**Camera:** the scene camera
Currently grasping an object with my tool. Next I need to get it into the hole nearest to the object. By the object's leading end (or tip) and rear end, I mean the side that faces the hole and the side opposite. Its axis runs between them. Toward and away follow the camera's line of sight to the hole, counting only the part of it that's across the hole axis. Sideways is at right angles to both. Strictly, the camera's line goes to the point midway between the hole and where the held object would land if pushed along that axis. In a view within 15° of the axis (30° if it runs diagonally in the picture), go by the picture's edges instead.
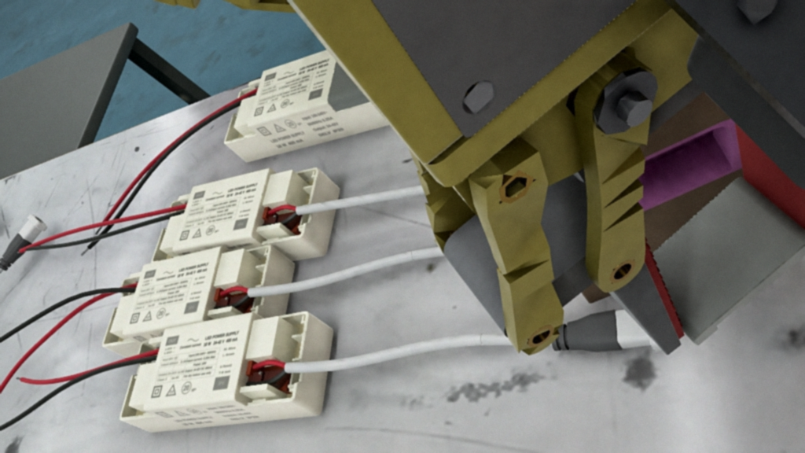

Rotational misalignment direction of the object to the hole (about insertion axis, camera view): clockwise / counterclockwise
counterclockwise
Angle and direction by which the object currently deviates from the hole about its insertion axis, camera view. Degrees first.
6° counterclockwise
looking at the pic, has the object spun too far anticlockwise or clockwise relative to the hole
anticlockwise
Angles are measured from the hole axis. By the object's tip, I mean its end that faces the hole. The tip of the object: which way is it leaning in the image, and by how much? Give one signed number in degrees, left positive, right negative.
19°
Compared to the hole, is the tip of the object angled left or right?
Left.
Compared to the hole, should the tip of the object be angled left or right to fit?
Right.
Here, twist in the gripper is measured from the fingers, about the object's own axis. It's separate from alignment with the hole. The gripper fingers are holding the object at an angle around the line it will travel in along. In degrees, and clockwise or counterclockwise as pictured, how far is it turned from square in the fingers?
9 degrees, counterclockwise
